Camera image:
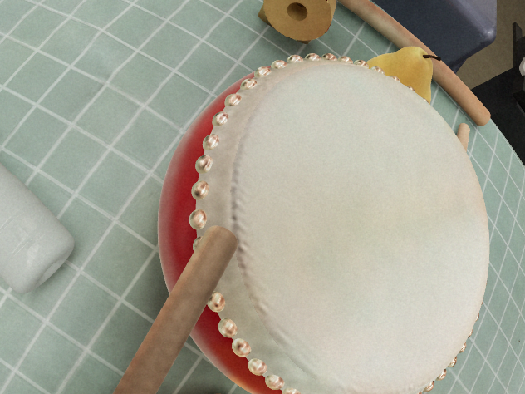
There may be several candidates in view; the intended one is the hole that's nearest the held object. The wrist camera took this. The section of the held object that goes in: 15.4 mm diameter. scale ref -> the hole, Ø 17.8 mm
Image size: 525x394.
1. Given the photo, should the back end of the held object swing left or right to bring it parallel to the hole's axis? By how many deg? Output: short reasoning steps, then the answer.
Leading end at (225,231)
50 mm back along its center line: (169,332)
If it were straight, that would be at (179,333)
The difference has a component of 8.5 px left
At about 2.49 px/mm, that's 8.5 / 2.49 = 3.4 mm
Its back end leans asin(3.4 / 50) = 4° that way, so its leading end points right
So: 4 degrees right
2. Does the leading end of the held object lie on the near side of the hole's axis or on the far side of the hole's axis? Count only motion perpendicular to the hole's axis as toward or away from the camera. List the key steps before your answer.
Leading end at (225,231), hole at (297,11)
Gap along the axis ≈ 242.6 mm
Pushed straight in, it lands at (315,13)
Its miss has a component of 6.1 px to the near side
Scale that way ≈ 0.97 px/mm
Offset = 6.1 / 0.97 = 6.3 mm
So: near side
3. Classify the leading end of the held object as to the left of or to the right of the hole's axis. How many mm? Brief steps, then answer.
Leading end at (225,231), hole at (297,11)
Gap along the axis ≈ 242.6 mm
Pushed straight in, it lands at (315,13)
Its miss has a component of 17.8 px right
Scale that way ≈ 1.22 px/mm
Offset = 17.8 / 1.22 = 14.6 mm
So: 14.6 mm right
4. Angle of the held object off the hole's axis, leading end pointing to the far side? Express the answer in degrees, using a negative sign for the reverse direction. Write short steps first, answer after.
If it were straight, the held object would be seen about 59° from end-on
It's seen about 68° from end-on
Its back end leans 68 - 59 = 9° to the far side, so its leading end points to the near side
So: -9
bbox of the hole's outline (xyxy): [287, 2, 307, 20]
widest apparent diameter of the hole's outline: 21 px
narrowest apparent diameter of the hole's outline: 17 px
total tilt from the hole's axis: 10 degrees
